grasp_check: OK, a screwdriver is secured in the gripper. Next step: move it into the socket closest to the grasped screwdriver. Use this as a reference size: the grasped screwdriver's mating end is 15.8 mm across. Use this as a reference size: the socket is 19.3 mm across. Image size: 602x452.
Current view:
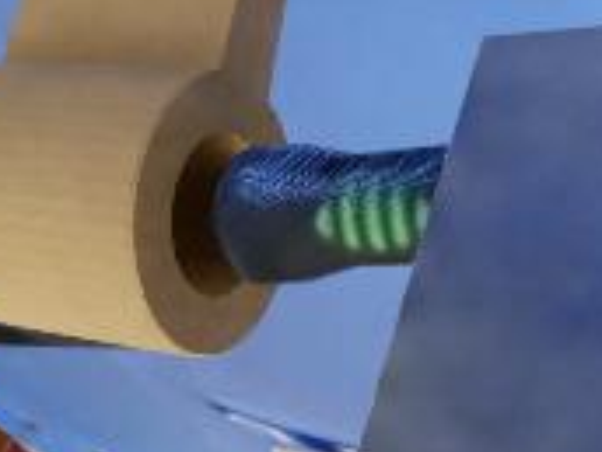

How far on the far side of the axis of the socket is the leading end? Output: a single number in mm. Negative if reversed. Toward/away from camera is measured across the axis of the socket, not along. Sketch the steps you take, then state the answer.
Leading end at [238, 217], socket at [220, 214]
Gap along the axis ≈ 2.2 mm
Pushed straight in, it lands at [222, 215]
Its miss has a component of 2.5 px away from the camera
Scale that way ≈ 4.78 px/mm
Offset = 2.5 / 4.78 = 0.5 mm
Answer: +0.5
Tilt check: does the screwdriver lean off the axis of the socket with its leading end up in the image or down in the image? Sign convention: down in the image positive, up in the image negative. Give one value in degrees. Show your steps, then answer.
Leading end at [238, 217]
20 mm back along its center line: [391, 207]
If it were straight, that would be at [390, 231]
The difference has a component of 24.0 px up in the image
At about 9.15 px/mm, that's 24.0 / 9.15 = 2.6 mm
Its tail end leans asin(2.6 / 20) = 7° that way, so its leading end points down in the image
Answer: +7
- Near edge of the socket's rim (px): [171, 209]
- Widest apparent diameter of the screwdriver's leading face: 116 px
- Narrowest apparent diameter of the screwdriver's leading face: 63 px
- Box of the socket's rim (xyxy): [171, 131, 264, 297]
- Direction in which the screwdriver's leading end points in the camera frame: [-0.93, 0.09, 0.36]
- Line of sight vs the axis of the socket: 56°
